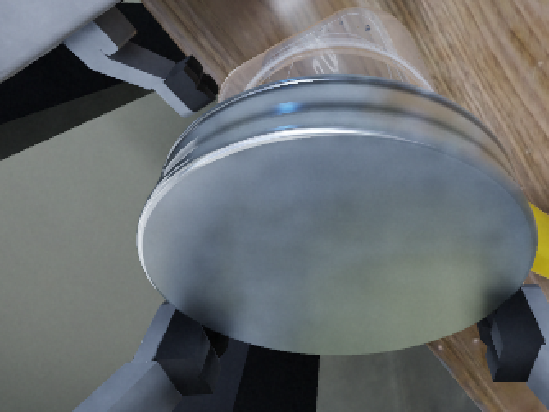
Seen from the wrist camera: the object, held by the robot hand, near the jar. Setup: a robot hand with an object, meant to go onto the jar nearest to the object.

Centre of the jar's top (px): (340, 167)
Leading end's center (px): (341, 223)
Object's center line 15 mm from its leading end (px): (340, 280)
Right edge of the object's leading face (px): (508, 223)
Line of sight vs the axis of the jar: 24°
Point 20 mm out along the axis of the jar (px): (339, 197)
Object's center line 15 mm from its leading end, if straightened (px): (341, 263)
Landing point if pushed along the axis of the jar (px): (341, 169)

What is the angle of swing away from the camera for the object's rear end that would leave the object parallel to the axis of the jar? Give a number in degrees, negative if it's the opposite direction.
-19

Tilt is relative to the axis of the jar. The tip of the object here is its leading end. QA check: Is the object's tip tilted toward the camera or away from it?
The tip is tilted 19° toward the camera.
